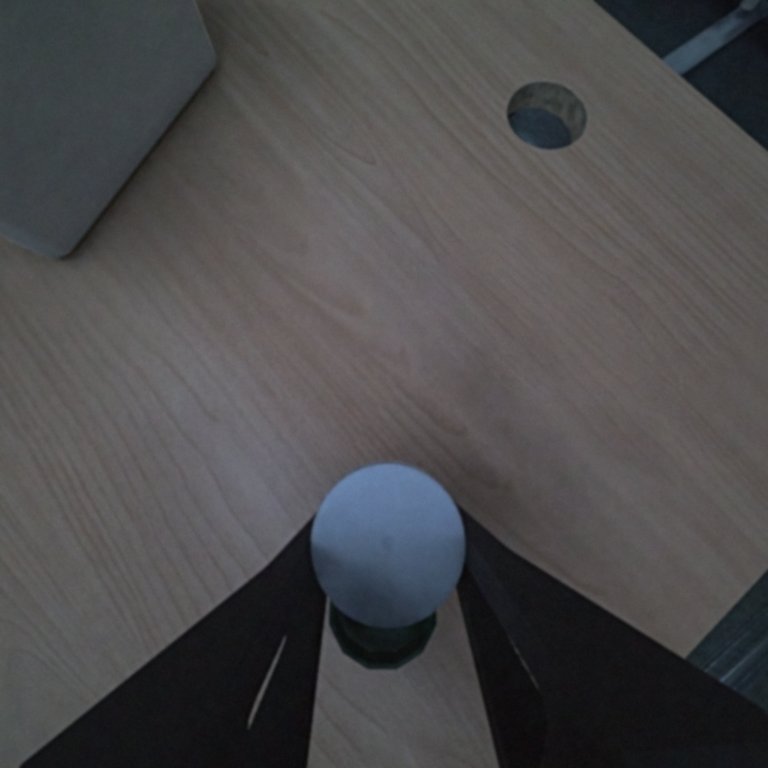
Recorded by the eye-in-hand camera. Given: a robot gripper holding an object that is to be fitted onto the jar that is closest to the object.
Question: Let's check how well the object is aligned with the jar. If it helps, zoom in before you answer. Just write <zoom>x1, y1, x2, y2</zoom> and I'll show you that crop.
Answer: <zoom>180, 308, 640, 768</zoom>
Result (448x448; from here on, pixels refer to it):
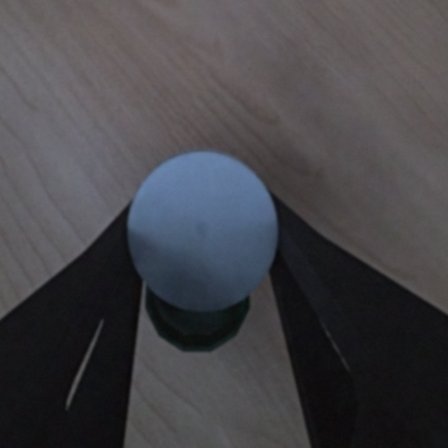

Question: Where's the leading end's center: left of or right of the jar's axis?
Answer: Right

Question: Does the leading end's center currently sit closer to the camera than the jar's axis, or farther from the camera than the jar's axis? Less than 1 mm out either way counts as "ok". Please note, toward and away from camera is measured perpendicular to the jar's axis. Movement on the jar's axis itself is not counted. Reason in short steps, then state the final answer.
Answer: Leading end at [202, 218], jar at [197, 293]
Gap along the axis ≈ 14.6 mm
Pushed straight on, it lands at [201, 206]
Its miss has a component of 86.6 px closer to the camera
Scale that way ≈ 3.22 px/mm
Offset = 86.6 / 3.22 = 26.9 mm
So: Closer

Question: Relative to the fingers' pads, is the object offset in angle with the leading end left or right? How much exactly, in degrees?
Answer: 0°

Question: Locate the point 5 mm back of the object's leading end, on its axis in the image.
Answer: [202, 224]

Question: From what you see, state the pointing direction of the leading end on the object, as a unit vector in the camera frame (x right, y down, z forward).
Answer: [0.00, 0.16, 0.99]

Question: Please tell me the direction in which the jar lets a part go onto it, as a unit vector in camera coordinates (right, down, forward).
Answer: [-0.01, 0.16, 0.99]

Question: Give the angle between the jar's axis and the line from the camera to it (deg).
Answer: 26°

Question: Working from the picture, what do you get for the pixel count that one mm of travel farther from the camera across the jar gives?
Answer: 3.4

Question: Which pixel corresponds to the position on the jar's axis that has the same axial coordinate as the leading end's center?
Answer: [197, 320]

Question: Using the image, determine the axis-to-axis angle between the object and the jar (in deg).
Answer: 0°
